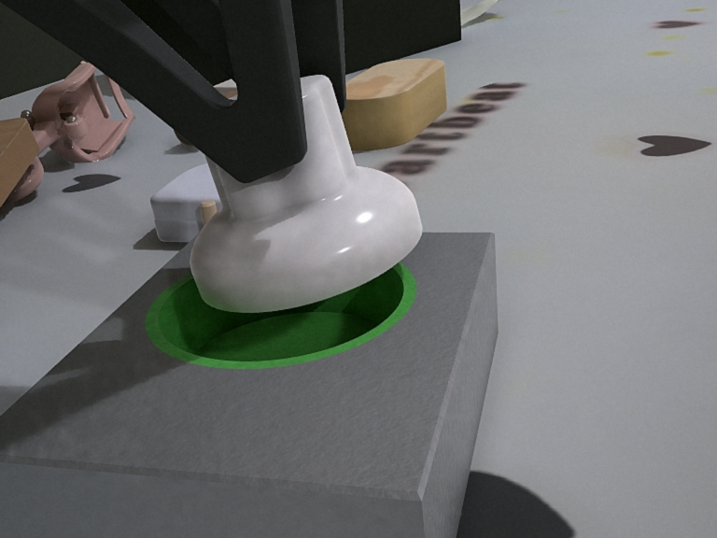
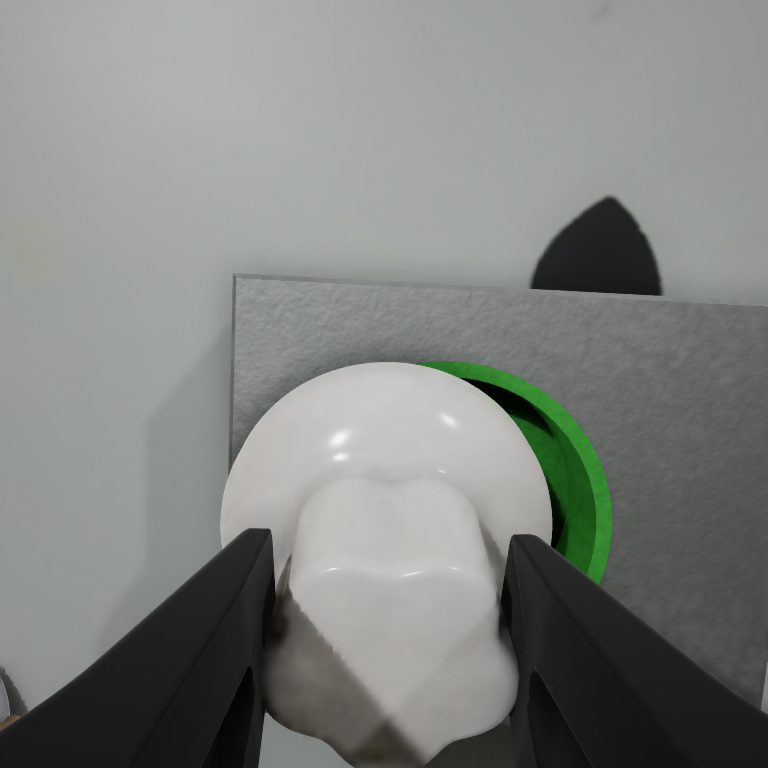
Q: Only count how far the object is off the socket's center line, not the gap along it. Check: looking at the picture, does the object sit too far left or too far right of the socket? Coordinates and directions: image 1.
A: Too far right
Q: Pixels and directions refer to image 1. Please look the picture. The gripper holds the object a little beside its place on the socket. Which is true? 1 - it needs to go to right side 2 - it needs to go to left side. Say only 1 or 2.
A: 2
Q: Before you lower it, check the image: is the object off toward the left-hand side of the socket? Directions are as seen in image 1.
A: No
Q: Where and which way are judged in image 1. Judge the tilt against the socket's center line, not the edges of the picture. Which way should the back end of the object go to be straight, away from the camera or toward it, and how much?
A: Toward the camera, 2 degrees.
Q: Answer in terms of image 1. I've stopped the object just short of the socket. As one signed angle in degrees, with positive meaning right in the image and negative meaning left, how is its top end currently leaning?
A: -9°
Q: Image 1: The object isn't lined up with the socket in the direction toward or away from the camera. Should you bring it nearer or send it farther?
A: Nearer
